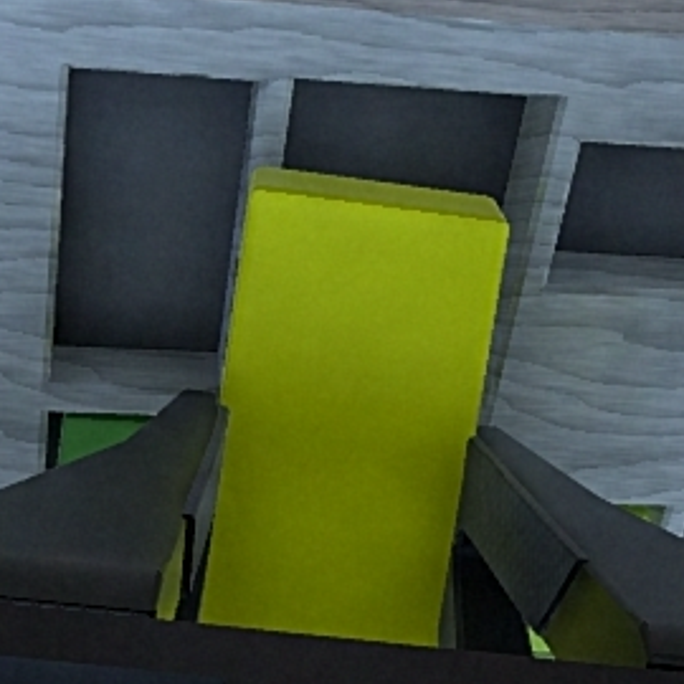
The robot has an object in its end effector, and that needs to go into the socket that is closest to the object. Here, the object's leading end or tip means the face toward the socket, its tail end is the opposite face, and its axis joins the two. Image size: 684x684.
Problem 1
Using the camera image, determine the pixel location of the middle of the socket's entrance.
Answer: (390, 301)
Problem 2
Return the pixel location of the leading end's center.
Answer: (339, 418)
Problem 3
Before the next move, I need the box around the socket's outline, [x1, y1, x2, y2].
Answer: [234, 77, 565, 486]
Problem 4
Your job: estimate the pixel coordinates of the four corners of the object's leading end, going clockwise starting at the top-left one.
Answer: (252, 162), (497, 195), (421, 658), (186, 634)
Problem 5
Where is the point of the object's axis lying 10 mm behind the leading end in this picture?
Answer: (342, 449)
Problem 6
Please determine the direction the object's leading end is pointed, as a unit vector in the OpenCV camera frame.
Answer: [-0.09, -0.15, 0.98]
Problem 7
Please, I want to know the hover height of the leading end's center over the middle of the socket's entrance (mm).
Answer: 13.7 mm
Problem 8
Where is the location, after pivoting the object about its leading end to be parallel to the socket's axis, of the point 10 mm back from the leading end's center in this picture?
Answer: (347, 478)
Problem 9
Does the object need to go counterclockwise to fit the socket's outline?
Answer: Yes
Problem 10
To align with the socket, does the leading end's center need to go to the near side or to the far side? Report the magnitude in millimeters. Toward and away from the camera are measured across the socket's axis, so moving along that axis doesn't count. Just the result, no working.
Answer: near side, 5.2 mm
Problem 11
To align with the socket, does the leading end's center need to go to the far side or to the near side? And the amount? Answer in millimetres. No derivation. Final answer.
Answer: near side, 5.2 mm
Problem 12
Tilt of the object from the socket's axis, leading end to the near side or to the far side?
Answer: far side
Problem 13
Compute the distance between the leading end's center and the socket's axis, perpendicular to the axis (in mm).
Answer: 9.8 mm
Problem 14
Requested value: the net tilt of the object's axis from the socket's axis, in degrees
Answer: 22.1 deg
